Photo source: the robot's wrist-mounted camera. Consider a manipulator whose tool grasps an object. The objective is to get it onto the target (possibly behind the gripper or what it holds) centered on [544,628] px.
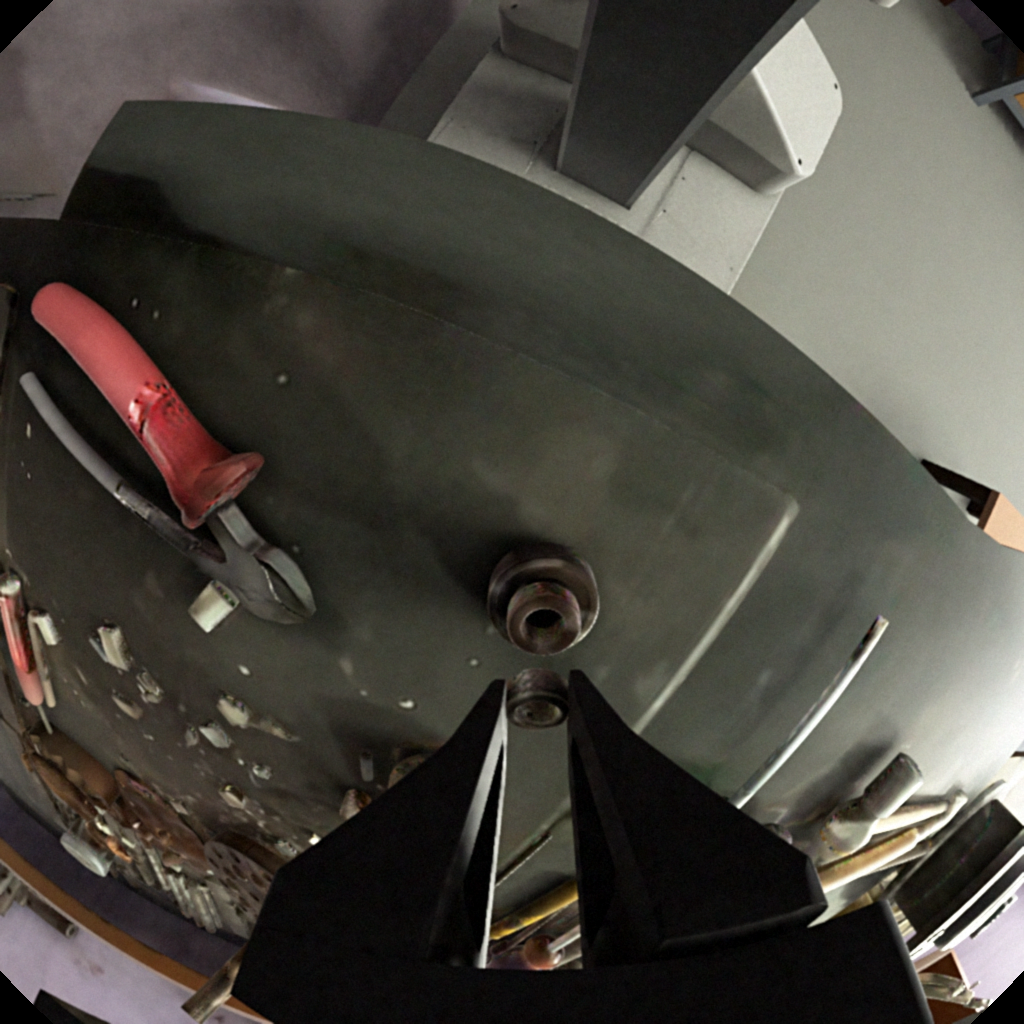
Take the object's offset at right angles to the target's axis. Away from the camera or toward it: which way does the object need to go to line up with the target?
toward
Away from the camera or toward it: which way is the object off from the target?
away
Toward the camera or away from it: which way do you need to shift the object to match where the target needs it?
Toward
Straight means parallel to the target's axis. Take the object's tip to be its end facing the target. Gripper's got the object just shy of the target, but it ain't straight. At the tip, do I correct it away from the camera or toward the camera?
Away
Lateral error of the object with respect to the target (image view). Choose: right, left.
Left
